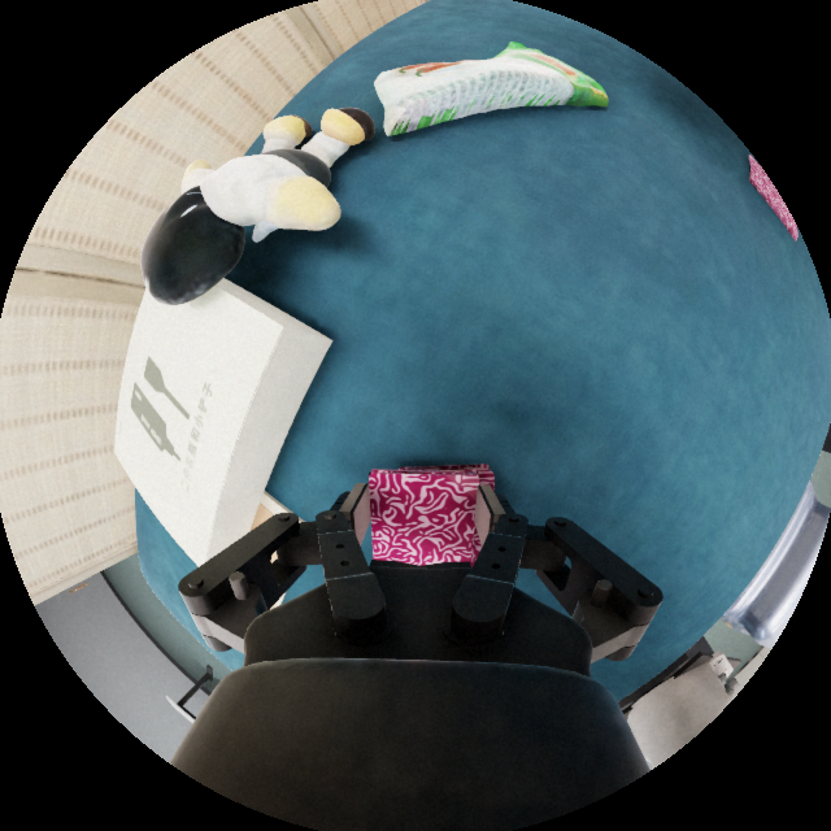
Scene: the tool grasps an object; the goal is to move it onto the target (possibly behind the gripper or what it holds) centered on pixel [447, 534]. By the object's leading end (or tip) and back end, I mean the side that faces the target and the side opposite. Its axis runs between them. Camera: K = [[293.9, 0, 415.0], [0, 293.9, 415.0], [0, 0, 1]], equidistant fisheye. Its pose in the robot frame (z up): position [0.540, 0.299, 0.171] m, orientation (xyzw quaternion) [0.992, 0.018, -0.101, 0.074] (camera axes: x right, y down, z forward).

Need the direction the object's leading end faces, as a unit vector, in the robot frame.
[-0.17, 0.05, -0.98]
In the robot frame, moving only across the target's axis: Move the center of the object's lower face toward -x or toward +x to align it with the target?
+x
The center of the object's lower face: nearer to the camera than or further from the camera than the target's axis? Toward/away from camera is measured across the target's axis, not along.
Nearer
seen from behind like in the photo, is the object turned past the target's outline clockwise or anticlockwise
clockwise
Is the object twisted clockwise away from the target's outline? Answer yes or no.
Yes
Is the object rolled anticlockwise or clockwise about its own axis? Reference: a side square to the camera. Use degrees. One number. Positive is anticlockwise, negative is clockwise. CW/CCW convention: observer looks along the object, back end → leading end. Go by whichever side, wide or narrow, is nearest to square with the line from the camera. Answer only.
0
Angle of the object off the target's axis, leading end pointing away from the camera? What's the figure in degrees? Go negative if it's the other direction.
-1
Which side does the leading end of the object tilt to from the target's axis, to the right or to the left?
Left
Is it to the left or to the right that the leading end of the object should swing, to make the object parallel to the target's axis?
Right
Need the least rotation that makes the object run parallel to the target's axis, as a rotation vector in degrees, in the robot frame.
[-3, -10, 0]
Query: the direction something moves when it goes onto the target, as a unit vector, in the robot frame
[0.00, 0.00, -1.00]
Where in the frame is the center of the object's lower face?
x=421, y=538
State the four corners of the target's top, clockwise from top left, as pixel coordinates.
x=397, y=470, x=495, y=469, x=489, y=586, x=408, y=582
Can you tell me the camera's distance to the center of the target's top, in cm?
19.2 cm
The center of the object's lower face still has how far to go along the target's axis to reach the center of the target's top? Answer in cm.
1.86 cm
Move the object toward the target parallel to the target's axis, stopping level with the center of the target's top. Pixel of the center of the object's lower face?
x=426, y=523
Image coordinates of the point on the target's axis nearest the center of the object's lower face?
x=444, y=550
